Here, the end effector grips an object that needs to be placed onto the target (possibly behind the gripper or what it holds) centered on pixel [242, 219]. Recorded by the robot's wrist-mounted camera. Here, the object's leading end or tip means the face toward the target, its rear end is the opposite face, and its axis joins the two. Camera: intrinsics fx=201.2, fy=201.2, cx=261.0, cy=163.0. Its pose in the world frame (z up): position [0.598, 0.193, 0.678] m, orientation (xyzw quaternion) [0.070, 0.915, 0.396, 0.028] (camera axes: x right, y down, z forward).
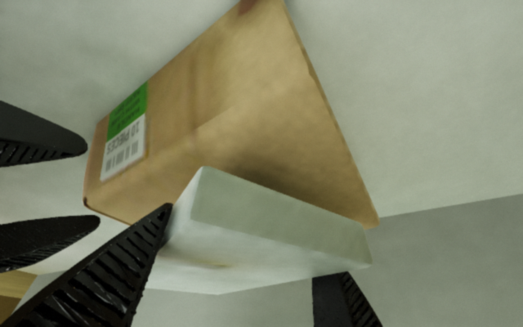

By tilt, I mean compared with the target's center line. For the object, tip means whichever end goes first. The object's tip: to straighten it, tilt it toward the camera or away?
Away, by 5°.
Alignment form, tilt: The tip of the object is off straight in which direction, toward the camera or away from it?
The tip is off straight by 5° toward the camera.
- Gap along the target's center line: 22.5 mm
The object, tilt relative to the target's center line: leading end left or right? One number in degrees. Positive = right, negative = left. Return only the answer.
+1
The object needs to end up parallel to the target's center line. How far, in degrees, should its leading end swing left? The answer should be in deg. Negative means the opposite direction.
+1
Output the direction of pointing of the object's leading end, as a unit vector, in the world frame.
[-0.05, -0.08, -1.00]
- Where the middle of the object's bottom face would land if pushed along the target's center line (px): x=221, y=218
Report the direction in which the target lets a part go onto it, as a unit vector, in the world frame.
[0.00, 0.00, -1.00]
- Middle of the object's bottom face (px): x=217, y=245
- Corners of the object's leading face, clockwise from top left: x=203, y=161, x=362, y=221, x=221, y=272, x=135, y=259
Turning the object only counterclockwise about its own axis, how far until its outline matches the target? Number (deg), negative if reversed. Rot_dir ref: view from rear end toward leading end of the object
-24
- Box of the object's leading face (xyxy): [135, 161, 362, 272]
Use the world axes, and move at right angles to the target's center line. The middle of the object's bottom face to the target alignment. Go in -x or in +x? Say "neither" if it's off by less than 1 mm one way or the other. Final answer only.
-x
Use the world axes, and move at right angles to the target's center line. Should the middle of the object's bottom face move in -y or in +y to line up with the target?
+y
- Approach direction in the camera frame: [0.00, -0.73, 0.69]
